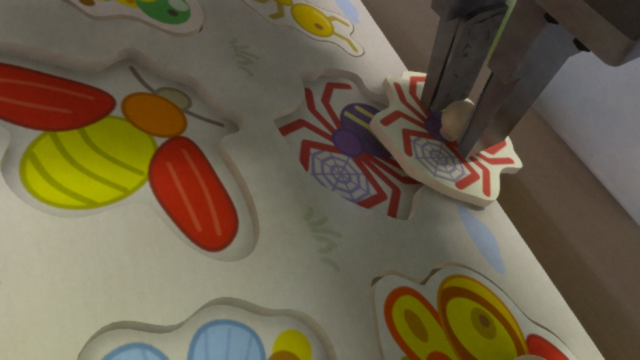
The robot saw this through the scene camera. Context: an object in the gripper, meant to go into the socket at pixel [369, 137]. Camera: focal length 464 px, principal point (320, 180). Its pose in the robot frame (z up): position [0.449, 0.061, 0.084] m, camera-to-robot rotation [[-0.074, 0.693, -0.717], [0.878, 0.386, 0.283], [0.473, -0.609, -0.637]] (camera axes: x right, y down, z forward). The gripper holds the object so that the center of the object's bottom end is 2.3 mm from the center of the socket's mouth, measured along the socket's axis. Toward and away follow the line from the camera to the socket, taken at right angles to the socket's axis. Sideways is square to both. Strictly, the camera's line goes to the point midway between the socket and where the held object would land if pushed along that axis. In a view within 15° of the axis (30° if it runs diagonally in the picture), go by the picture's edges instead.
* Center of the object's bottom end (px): (445, 137)
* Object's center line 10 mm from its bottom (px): (463, 117)
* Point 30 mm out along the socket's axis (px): (429, 63)
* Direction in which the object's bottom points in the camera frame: [-0.42, 0.62, 0.66]
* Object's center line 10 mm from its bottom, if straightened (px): (464, 117)
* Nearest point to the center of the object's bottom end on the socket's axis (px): (373, 132)
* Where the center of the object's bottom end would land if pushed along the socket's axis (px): (441, 141)

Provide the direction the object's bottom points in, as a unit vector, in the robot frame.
[-0.01, 0.06, -1.00]

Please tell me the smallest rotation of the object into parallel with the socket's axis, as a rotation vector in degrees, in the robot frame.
[-4, -1, 0]

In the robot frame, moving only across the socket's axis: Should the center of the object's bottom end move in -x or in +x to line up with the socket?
+x

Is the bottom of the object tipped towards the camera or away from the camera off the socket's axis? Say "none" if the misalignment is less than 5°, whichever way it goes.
none

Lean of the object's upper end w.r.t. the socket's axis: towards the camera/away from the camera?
Towards

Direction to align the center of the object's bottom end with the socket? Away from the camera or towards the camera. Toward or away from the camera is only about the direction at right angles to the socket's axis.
Towards

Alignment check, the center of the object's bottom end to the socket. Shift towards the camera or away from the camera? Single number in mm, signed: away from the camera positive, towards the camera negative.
-30.1

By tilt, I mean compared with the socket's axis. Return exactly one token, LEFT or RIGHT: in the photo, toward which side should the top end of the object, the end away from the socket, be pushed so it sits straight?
RIGHT

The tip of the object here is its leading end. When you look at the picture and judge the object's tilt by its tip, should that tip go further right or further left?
The tip should go further left.
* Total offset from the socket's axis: 35.5 mm
